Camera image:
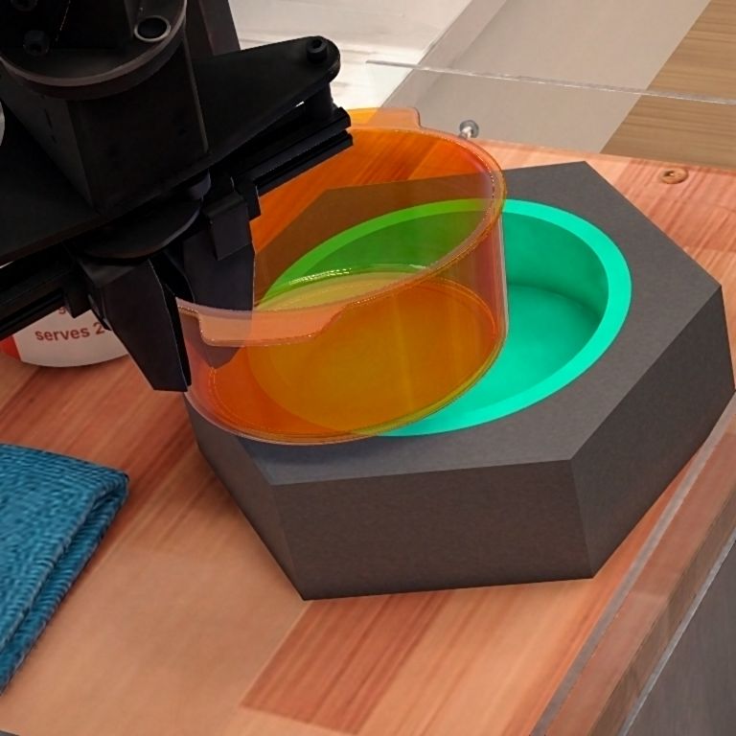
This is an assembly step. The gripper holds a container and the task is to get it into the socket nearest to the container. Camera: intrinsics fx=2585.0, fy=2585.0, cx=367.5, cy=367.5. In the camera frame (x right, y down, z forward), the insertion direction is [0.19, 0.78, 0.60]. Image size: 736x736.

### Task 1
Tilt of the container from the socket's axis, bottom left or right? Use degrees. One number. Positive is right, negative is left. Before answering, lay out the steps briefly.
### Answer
Bottom at x=346, y=357
30 mm back along its center line: x=322, y=248
If it were straight, that would be at x=321, y=255
The difference has a component of 2.9 px right
At about 4.35 px/mm, that's 2.9 / 4.35 = 0.7 mm
Its upper end leans asin(0.7 / 30) = 1° that way, so its bottom points left
Answer: -1
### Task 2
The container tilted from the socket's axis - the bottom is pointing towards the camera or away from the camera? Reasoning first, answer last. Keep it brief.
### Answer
Bottom at x=346, y=357
30 mm back along its center line: x=322, y=248
If it were straight, that would be at x=321, y=255
The difference has a component of 6.7 px away from the camera
At about 2.44 px/mm, that's 6.7 / 2.44 = 2.7 mm
Its upper end leans asin(2.7 / 30) = 5° that way, so its bottom points towards the camera
Answer: Towards
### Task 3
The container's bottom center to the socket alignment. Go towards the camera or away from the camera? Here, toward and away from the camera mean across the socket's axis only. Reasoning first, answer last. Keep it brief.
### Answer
Bottom at x=346, y=357, socket at x=437, y=310
Gap along the axis ≈ 3.9 mm
Pushed straight in, it lands at x=350, y=370
Its miss has a component of 38.0 px towards the camera
Scale that way ≈ 2.47 px/mm
Offset = 38.0 / 2.47 = 15.4 mm
Answer: Away
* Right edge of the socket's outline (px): x=605, y=271
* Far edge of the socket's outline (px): x=412, y=217
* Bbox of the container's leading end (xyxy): [190, 273, 505, 449]
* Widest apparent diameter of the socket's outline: 345 px
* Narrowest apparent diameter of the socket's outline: 199 px
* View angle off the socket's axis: 54°
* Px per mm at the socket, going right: 4.1
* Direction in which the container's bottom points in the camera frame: [0.18, 0.83, 0.52]
